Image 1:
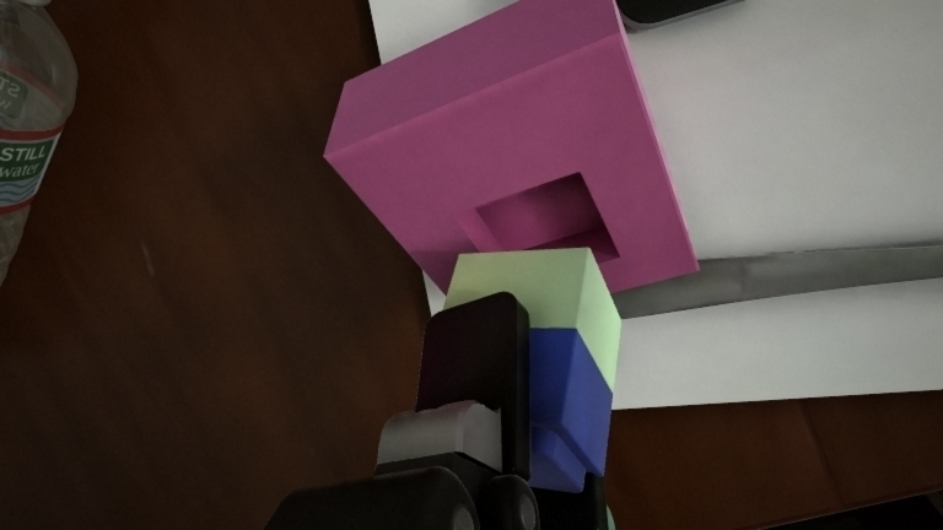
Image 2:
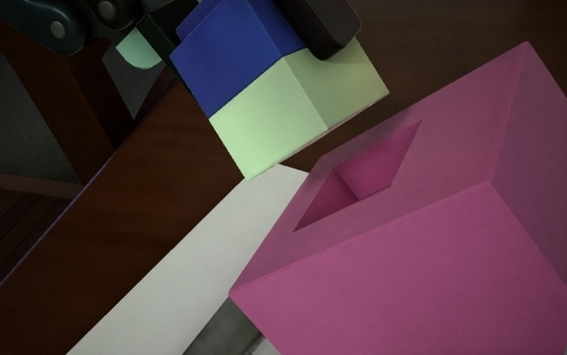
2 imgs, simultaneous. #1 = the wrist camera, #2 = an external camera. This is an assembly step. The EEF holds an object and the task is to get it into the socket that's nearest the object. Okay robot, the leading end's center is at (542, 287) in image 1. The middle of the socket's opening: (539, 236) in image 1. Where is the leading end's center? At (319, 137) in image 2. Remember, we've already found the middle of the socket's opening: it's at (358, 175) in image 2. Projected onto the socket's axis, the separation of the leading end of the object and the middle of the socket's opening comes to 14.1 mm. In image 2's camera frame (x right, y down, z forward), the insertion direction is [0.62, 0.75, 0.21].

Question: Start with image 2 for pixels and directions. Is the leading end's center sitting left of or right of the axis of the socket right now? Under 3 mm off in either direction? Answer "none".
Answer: none
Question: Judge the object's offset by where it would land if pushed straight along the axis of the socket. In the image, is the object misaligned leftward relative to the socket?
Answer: Yes
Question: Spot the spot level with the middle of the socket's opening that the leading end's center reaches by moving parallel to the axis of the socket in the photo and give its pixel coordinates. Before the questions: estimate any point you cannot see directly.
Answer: (351, 177)
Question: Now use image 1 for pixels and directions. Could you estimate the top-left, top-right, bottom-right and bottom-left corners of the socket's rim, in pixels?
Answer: (452, 214), (579, 171), (620, 257), (506, 289)
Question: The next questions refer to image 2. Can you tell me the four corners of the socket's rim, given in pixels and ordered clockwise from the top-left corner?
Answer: (333, 167), (422, 119), (390, 186), (292, 233)
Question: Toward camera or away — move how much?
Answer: 2.4 mm toward the camera.
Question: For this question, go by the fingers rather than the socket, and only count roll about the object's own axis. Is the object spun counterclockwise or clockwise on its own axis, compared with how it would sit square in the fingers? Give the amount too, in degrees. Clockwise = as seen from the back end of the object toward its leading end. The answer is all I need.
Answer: 7° clockwise
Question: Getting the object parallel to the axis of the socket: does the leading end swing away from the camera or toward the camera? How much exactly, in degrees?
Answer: 13° away
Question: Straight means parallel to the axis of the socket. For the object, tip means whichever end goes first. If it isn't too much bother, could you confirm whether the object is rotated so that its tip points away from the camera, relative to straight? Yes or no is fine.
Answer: No
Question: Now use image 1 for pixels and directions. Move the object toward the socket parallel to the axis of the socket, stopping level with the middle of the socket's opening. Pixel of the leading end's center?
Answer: (540, 244)
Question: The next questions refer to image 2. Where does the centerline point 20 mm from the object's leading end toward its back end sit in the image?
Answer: (279, 73)
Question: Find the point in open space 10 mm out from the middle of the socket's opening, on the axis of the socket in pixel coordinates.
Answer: (335, 146)
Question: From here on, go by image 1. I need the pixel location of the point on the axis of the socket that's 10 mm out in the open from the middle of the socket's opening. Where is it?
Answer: (541, 266)
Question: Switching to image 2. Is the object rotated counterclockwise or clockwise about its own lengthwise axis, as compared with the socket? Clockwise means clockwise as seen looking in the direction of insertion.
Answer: clockwise
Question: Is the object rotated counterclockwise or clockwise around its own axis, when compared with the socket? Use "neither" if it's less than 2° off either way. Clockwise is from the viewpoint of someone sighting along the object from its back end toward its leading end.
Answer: clockwise
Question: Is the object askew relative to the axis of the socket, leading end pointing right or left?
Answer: left
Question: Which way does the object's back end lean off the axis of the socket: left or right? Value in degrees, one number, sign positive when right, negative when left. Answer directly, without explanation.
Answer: 6
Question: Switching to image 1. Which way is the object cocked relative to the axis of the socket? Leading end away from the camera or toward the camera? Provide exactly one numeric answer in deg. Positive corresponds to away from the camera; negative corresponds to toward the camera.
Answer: -7
